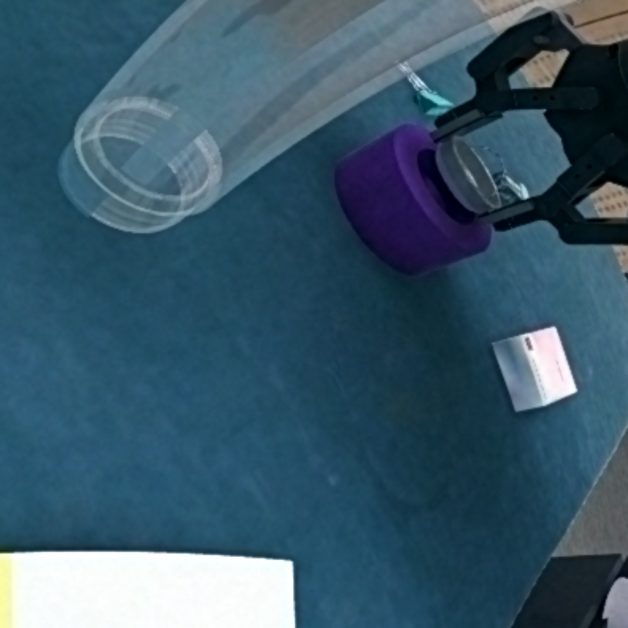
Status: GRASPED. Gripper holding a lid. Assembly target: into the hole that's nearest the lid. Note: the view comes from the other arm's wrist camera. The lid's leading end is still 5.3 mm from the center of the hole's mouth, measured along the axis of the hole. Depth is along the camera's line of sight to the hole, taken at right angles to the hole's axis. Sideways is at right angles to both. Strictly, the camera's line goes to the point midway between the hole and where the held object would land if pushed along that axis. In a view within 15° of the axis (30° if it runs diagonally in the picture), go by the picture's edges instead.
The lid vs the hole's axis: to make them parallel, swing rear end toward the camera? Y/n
yes

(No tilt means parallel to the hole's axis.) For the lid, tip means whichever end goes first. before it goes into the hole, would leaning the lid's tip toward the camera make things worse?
yes
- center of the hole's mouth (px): (447, 186)
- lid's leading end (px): (454, 181)
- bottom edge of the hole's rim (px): (470, 224)
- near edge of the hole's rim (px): (430, 193)
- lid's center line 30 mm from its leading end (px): (502, 162)
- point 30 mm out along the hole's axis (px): (492, 167)
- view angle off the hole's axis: 67°
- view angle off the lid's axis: 75°
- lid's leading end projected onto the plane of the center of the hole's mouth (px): (447, 184)
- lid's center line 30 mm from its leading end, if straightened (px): (500, 162)
